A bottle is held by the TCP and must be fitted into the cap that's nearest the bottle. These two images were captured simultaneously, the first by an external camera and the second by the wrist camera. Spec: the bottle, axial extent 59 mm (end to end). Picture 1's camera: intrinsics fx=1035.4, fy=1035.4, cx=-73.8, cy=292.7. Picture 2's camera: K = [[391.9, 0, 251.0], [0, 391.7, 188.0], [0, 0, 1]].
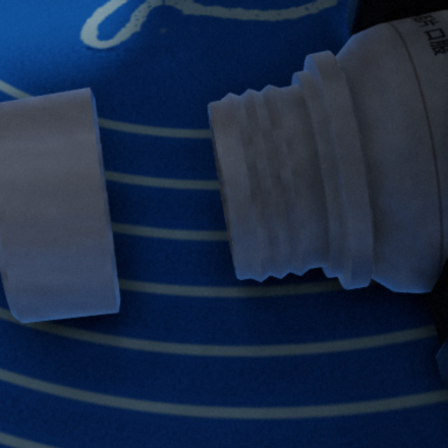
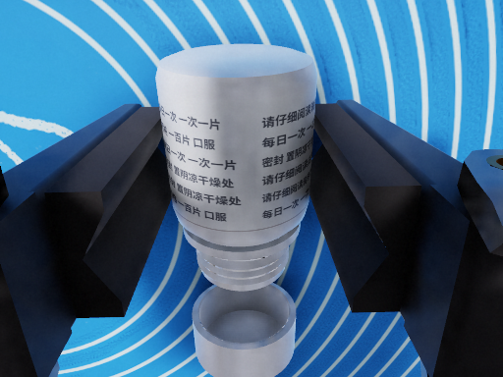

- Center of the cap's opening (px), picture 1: (107,200)
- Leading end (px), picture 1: (222,192)
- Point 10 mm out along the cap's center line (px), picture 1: (179,190)
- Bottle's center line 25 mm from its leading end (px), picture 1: (414,156)
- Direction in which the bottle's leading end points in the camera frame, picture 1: [-0.95, 0.16, 0.26]
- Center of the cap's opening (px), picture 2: (244,308)
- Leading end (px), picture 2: (243,261)
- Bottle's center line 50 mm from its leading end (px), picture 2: (237,93)
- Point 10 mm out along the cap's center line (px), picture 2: (243,281)
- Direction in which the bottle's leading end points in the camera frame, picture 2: [0.02, 0.87, 0.49]
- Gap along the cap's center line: 15.8 mm
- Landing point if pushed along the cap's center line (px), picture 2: (244,303)
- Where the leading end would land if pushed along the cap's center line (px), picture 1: (108,207)

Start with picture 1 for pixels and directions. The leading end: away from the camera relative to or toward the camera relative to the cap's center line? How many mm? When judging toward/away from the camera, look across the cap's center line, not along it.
Away, 1.6 mm

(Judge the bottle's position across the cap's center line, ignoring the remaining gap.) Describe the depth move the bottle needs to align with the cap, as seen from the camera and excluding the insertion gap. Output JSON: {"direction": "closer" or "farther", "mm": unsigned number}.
{"direction": "closer", "mm": 1.6}

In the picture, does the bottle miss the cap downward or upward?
It misses downward in the picture.

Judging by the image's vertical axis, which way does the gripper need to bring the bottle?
Up

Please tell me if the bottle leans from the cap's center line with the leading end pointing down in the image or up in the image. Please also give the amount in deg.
Down, 3°

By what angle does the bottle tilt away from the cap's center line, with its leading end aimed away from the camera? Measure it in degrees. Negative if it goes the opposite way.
4

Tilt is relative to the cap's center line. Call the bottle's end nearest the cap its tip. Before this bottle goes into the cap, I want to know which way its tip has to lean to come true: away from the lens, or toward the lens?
Toward the lens
